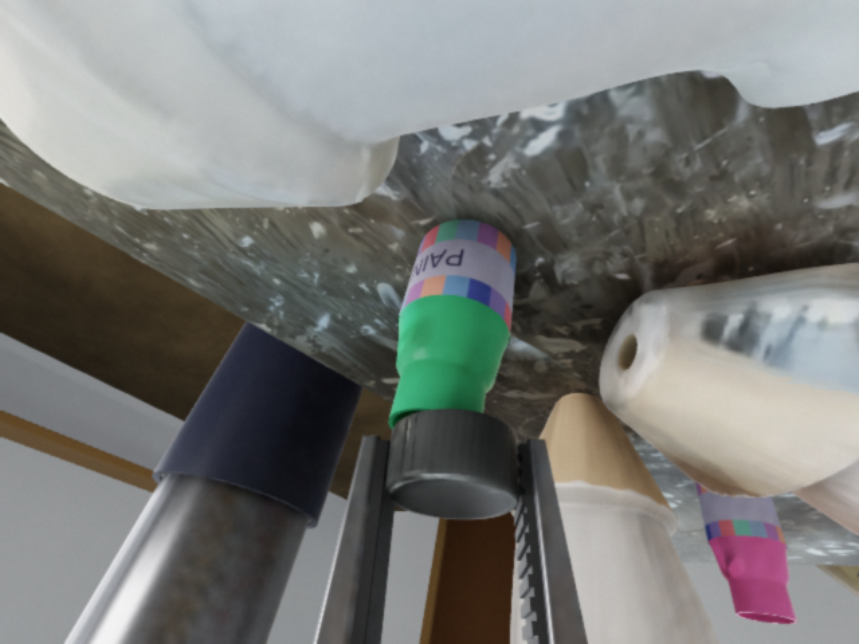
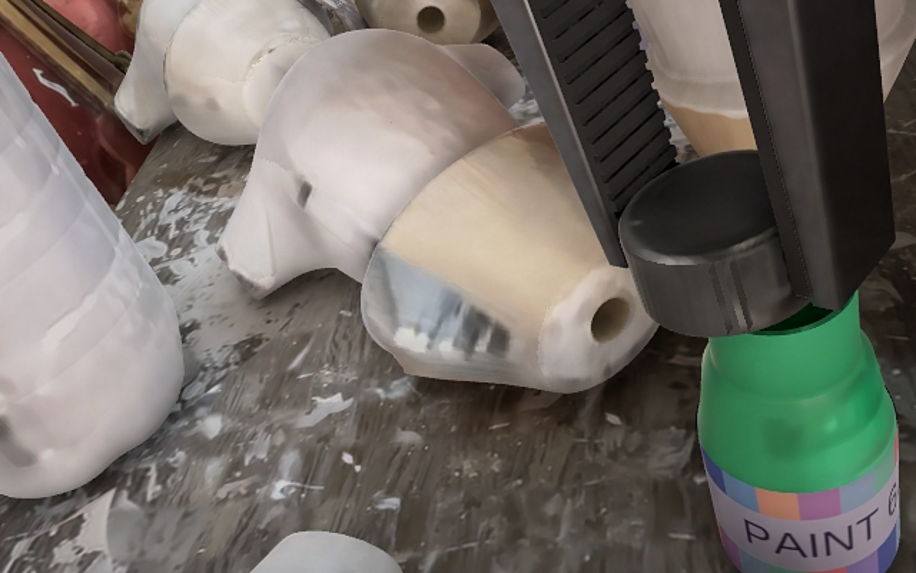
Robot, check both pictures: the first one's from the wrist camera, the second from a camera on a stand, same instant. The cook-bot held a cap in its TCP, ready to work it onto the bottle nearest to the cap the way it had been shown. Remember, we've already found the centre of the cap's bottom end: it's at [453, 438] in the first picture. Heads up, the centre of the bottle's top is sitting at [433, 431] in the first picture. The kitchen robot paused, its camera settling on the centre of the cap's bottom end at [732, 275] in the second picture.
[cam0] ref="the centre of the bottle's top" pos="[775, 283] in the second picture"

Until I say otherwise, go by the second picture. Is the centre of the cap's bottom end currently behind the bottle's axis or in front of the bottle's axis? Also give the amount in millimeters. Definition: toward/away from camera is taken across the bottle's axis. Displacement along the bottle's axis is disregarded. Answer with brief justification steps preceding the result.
The second picture: leading end at [732, 275], bottle at [775, 283]
The first picture: leading end at [453, 438], bottle at [433, 431]
Let g be the gap along the axis, d the offset away from the second picture's camera, and s the offset to the right in the second picture
s ≈ -7.5 mm
In the second picture it looks 2.5 mm out along the axis: 0.75 g + 0.66 d + 0.02 s = 2.5
In the first picture it looks 6.0 mm across the axis (right is positive): 0.69 d - 0.72 s = 6.0
Solving: g = 2.8 mm, d = 0.9 mm
So: Behind, 0.9 mm

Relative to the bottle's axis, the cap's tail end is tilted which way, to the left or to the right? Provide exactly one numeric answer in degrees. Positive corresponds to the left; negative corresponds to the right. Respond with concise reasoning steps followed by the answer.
Leading end at [732, 275]
10 mm back along its center line: [720, 232]
If it were straight, that would be at [726, 233]
The difference has a component of 5.4 px to the left
At about 5.69 px/mm, that's 5.4 / 5.69 = 0.9 mm
Its tail end leans asin(0.9 / 10) = 5° that way, so its leading end points to the right
So: 5

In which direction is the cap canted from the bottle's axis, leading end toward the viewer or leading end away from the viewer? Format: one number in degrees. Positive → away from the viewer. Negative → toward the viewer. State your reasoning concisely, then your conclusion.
If it were straight, the cap would be seen about 50° from end-on
It's seen about 53° from end-on
Its tail end leans 53 - 50 = 3° away from the viewer, so its leading end points toward the viewer
So: -3
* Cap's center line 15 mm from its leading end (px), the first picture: [451, 492]
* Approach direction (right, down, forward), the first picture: [0.18, -0.76, 0.62]
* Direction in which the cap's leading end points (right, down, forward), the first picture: [0.07, -0.76, 0.64]
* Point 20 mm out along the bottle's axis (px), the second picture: [765, 198]
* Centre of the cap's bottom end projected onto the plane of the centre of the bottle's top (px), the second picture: [734, 285]
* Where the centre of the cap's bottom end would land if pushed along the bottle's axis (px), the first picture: [455, 429]

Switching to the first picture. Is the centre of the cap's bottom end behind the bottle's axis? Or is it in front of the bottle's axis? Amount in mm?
In front, 4.4 mm

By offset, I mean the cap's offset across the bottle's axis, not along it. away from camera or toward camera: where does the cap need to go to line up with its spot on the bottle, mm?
away from camera, 4.4 mm
